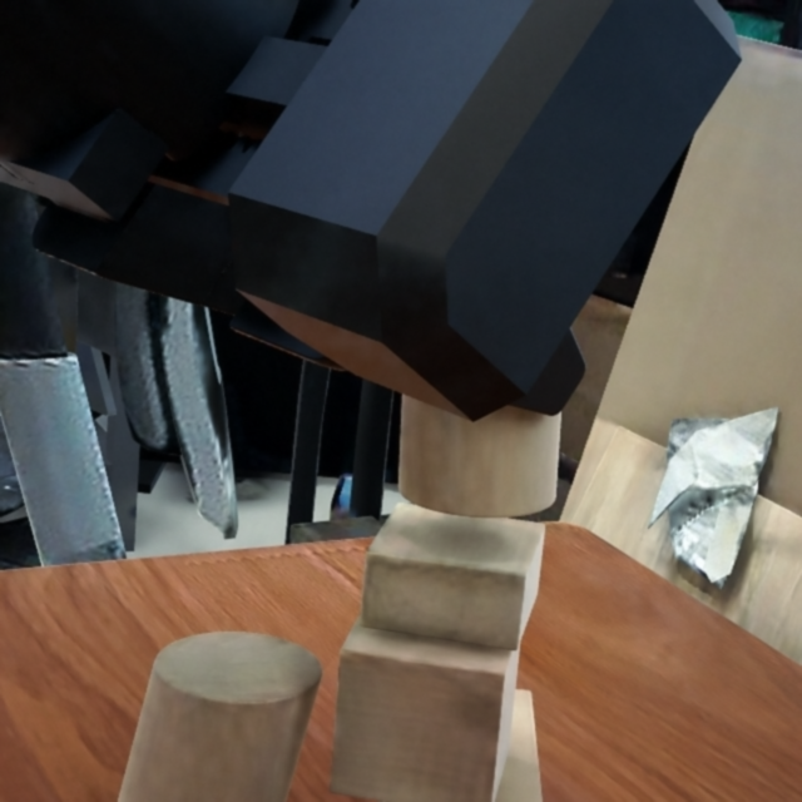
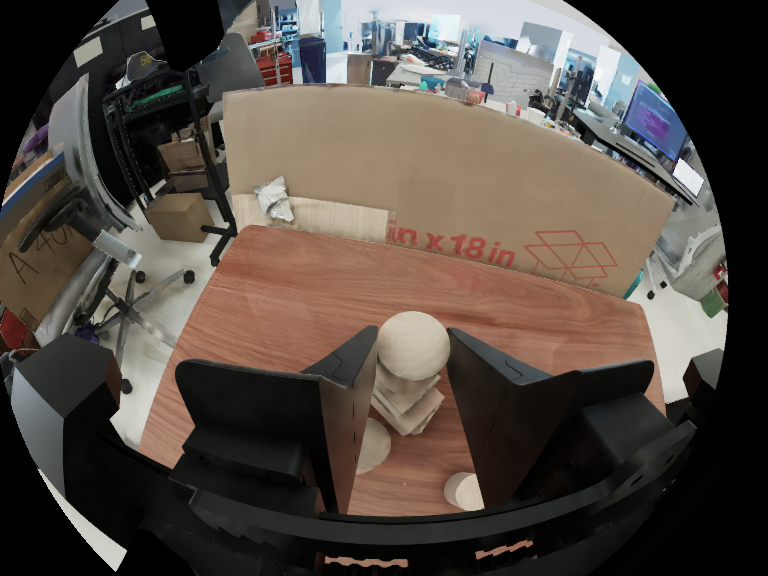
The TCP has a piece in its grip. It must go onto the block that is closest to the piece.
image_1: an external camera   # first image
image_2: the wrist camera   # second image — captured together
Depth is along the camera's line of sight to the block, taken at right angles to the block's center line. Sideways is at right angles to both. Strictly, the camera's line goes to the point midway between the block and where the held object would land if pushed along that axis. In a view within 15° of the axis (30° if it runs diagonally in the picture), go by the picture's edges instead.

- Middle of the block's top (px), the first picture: (458, 536)
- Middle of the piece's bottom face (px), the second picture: (406, 366)
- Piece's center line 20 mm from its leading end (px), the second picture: (411, 352)
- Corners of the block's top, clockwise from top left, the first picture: (396, 500), (546, 522), (526, 574), (364, 550)
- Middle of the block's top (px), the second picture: (402, 375)
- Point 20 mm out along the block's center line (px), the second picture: (408, 363)
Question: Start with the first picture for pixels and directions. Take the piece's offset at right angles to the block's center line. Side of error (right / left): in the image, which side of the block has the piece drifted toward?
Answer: Right
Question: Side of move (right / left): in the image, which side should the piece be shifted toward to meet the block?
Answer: Left
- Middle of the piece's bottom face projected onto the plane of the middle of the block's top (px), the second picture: (404, 371)
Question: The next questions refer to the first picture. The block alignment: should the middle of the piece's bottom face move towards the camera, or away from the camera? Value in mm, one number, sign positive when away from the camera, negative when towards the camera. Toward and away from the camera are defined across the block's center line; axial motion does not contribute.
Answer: -0.8
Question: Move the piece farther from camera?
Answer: No
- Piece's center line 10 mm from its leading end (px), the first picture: (480, 441)
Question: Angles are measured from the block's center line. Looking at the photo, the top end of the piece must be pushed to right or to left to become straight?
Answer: right
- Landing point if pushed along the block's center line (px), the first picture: (472, 536)
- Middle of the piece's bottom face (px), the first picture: (476, 494)
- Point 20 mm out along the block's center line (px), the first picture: (469, 432)
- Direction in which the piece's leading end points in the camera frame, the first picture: [-0.05, 0.97, 0.25]
